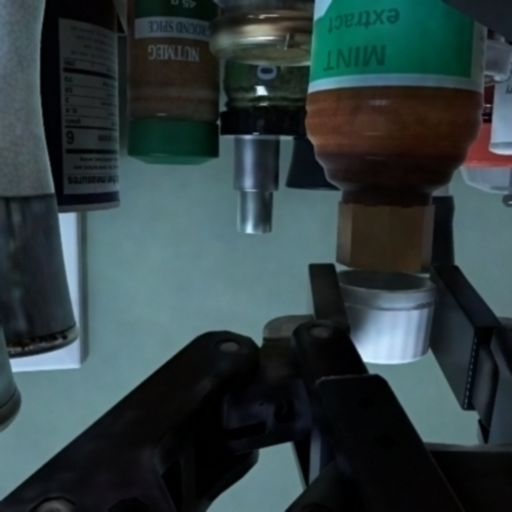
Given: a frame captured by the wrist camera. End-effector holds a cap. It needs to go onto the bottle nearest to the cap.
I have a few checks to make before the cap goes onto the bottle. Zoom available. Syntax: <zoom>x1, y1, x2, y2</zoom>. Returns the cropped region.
<zoom>320, 210, 480, 370</zoom>
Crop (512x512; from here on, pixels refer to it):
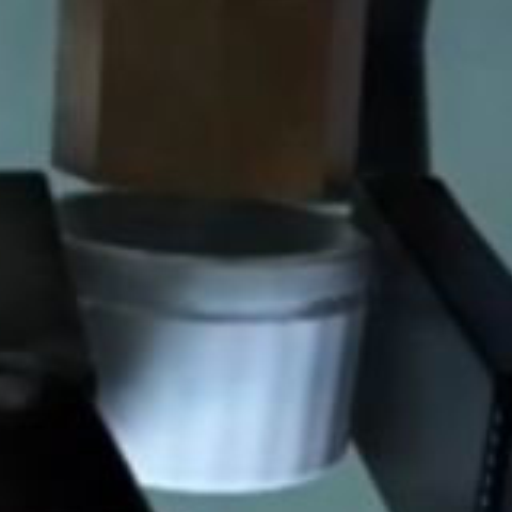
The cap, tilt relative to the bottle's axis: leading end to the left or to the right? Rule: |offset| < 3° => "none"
none
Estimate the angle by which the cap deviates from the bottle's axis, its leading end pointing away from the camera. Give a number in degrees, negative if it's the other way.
-1.4
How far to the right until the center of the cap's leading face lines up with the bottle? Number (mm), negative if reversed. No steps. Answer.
0
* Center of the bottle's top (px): (200, 173)
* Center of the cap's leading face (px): (194, 221)
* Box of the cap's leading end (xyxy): [15, 187, 379, 263]
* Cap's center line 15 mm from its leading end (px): (184, 392)
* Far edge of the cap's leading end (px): (196, 188)
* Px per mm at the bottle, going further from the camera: 1.9
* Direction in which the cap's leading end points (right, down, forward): [0.02, -0.98, -0.18]
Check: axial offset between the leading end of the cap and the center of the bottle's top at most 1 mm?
No
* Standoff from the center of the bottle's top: 4 mm
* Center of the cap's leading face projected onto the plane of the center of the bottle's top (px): (197, 170)
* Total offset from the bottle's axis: 2 mm
